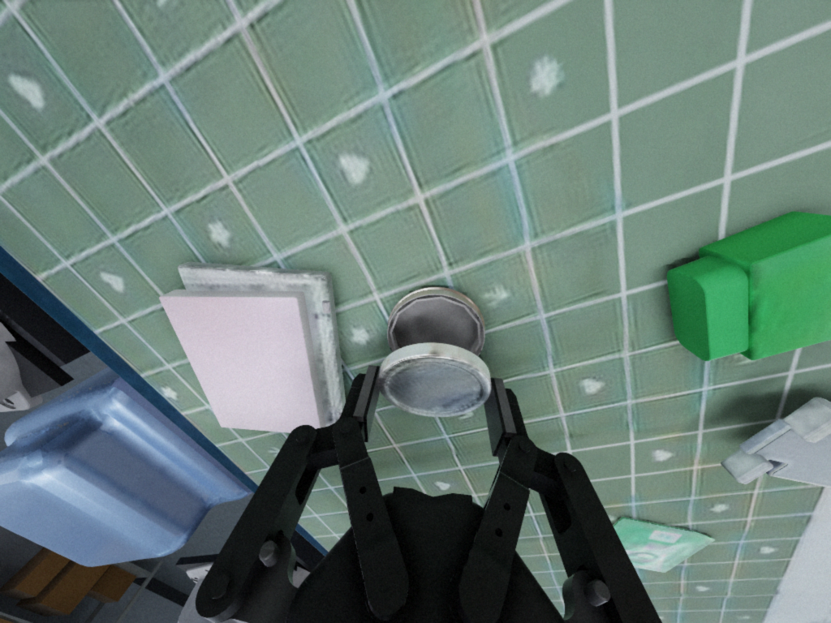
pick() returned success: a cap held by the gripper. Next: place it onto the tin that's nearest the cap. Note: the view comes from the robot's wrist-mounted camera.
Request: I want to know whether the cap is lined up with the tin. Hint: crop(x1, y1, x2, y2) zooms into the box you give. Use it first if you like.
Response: crop(290, 230, 530, 470)
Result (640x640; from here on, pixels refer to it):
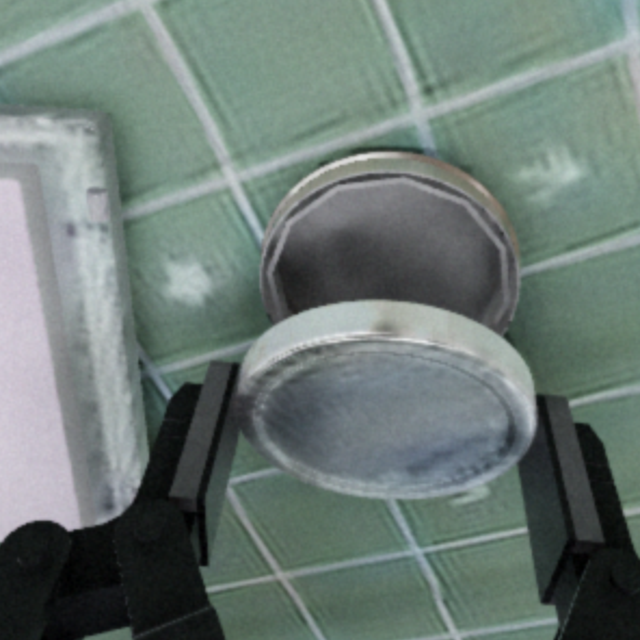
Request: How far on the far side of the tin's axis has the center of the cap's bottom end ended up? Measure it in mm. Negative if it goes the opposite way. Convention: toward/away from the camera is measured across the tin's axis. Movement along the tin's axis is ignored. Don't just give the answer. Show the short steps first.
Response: Leading end at (384, 395), tin at (387, 289)
Gap along the axis ≈ 21.1 mm
Pushed straight on, it lands at (386, 338)
Its miss has a component of 49.5 px further from the camera
Scale that way ≈ 3.28 px/mm
Offset = 49.5 / 3.28 = 15.1 mm
Answer: 15.1
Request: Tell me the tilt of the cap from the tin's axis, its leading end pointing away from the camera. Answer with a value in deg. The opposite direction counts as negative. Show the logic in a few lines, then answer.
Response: If it were straight, the cap would be seen about 42° from end-on
It's seen about 57° from end-on
Its tail end leans 57 - 42 = 15° further from the camera, so its leading end points nearer to the camera
Answer: -15
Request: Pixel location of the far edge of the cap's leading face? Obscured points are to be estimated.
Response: (382, 467)
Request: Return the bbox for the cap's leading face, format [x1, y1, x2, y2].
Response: [240, 299, 533, 468]
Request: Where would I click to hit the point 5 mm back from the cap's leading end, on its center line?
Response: (383, 414)
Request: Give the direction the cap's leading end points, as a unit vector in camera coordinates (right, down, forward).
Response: [0.08, -0.68, 0.73]
